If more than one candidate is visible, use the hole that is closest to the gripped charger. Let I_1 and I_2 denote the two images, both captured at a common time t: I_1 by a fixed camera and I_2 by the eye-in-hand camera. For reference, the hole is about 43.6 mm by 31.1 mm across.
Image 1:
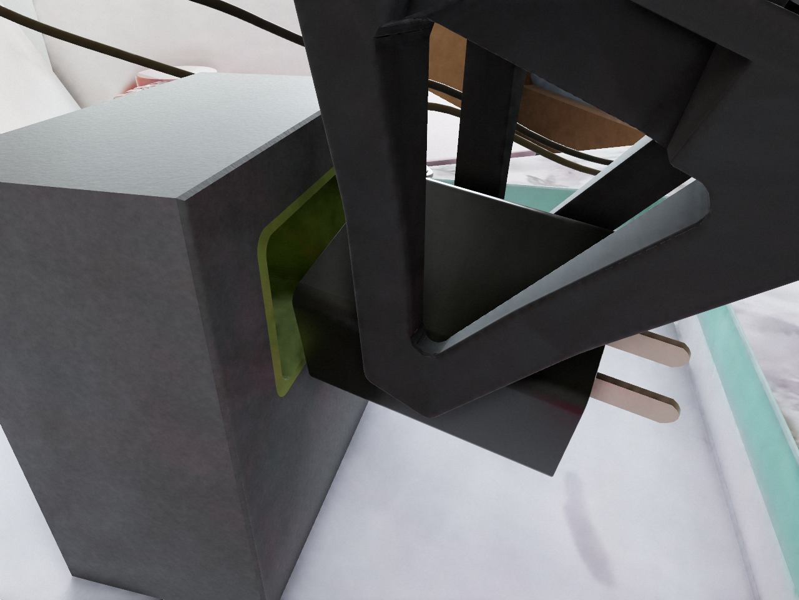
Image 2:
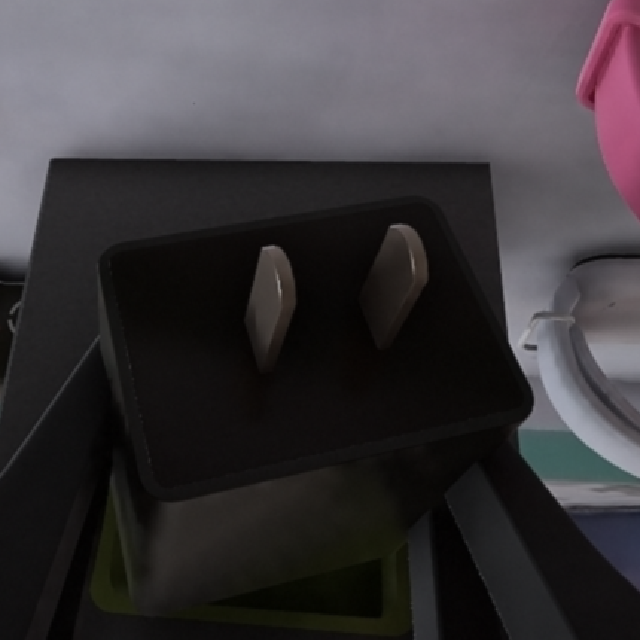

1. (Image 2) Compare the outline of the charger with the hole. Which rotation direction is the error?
Counterclockwise

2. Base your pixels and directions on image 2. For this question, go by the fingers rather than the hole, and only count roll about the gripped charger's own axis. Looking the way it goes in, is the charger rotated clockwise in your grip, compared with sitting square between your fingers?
No

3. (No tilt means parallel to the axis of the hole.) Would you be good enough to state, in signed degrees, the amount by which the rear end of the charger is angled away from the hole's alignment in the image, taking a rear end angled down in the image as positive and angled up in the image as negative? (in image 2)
-7°

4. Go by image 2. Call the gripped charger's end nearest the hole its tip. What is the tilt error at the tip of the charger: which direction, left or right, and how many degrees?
Left, 11°

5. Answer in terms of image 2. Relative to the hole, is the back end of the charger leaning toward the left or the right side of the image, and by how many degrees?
Toward the right side, 11 degrees

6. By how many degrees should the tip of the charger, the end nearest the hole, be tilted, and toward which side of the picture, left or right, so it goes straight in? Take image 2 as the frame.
11° to the right
